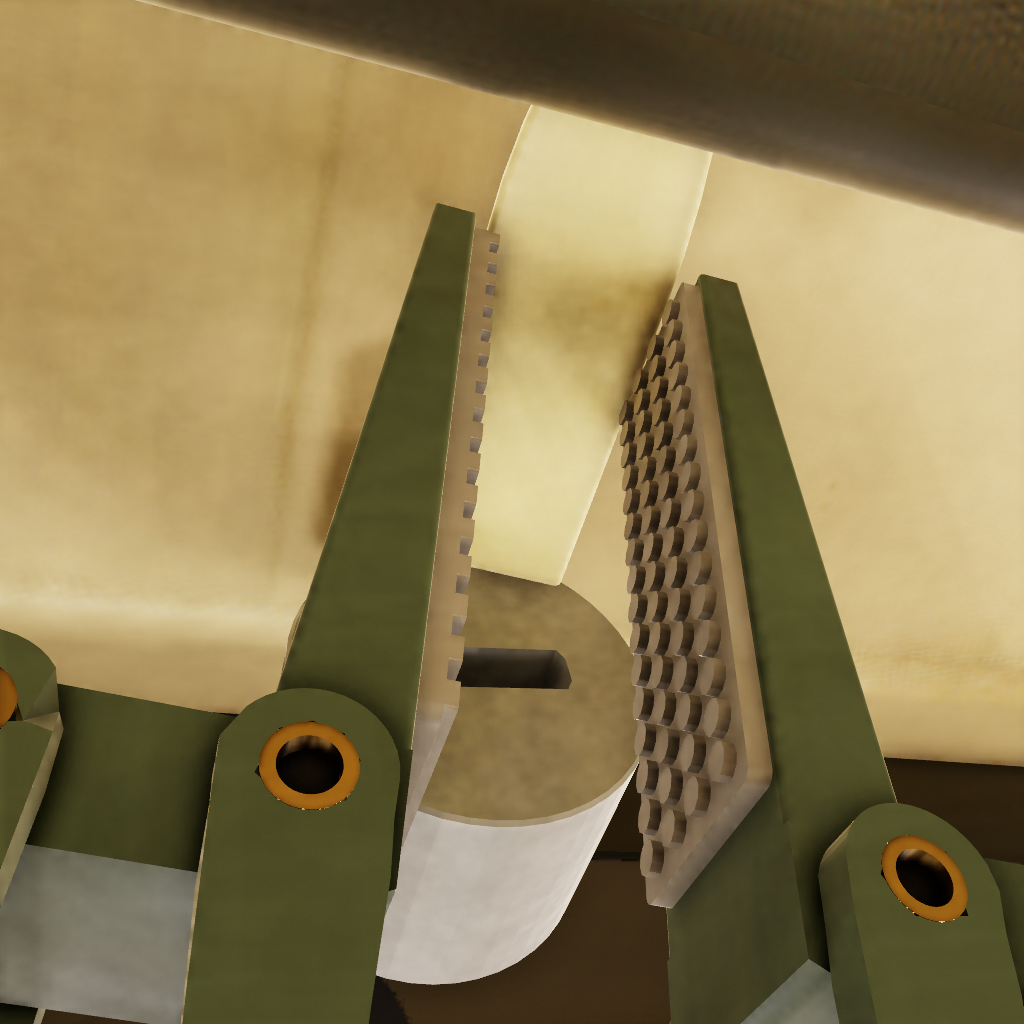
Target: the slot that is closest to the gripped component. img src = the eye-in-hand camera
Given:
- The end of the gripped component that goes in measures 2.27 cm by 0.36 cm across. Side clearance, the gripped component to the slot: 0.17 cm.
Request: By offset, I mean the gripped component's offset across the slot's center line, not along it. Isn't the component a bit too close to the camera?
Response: No

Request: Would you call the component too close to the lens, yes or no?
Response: No

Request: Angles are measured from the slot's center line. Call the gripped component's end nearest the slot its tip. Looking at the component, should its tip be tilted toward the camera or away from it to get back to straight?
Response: away

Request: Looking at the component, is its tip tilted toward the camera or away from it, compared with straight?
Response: toward

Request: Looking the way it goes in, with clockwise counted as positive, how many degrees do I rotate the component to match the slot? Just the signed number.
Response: -13
